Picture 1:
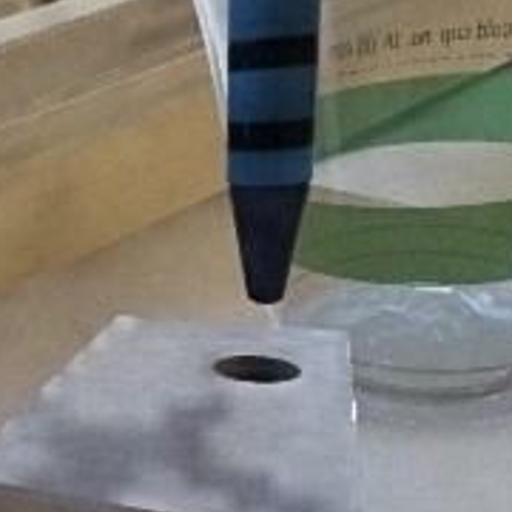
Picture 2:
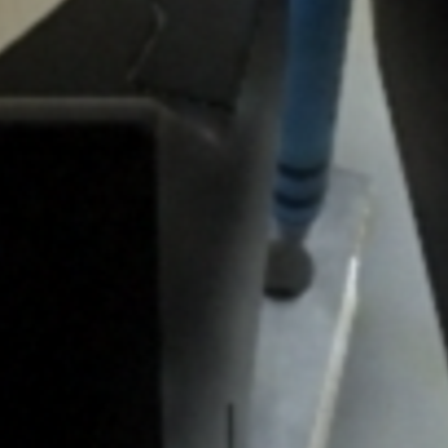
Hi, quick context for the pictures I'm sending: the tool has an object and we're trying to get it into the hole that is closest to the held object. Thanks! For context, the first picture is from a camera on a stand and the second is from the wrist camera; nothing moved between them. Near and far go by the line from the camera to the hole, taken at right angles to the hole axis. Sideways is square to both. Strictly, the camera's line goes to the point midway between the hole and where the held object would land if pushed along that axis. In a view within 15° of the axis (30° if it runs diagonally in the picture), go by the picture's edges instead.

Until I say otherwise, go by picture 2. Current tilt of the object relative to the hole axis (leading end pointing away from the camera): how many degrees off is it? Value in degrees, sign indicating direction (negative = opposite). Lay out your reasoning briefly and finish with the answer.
If it were straight, the object would be seen about 30° from end-on
It's seen about 25° from end-on
Its back end leans 30 - 25 = 5° toward the camera, so its leading end points away from the camera
So: +5

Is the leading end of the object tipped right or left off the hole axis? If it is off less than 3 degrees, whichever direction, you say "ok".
ok

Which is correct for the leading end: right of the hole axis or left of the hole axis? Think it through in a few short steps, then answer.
Leading end at (291, 236), hole at (282, 269)
Gap along the axis ≈ 7.2 mm
Pushed straight in, it lands at (288, 264)
Its miss has a component of 5.5 px right
Scale that way ≈ 7.47 px/mm
Offset = 5.5 / 7.47 = 0.7 mm
So: Right

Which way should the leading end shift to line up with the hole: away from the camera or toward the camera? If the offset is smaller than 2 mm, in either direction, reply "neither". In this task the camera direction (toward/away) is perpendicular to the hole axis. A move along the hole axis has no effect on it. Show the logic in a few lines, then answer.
Picture 2: leading end at (291, 236), hole at (282, 269)
Picture 1: leading end at (265, 300), hole at (255, 368)
Let g be the gap along the axis, d the offset away from picture 2's camera, and s the offset to the right in picture 2
s ≈ 0.7 mm
In picture 2 it looks 4.0 mm out along the axis: 0.47 g + 0.88 d = 4.0
In picture 1 it looks 7.0 mm out along the axis: 0.95 g + 0.32 d + 0.02 s = 7.0
Solving: g = 7.1 mm, d = 0.8 mm
So: neither

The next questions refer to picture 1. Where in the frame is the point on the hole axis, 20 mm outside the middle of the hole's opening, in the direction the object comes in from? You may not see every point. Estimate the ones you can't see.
(262, 175)

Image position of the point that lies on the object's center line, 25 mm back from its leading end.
(272, 44)

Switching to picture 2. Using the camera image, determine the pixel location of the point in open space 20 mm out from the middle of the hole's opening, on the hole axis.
(292, 186)

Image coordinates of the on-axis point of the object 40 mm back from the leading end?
(307, 68)

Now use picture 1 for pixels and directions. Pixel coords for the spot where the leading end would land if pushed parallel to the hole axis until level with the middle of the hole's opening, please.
(262, 366)

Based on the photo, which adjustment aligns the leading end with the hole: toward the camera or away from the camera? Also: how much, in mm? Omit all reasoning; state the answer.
Toward, 0.8 mm
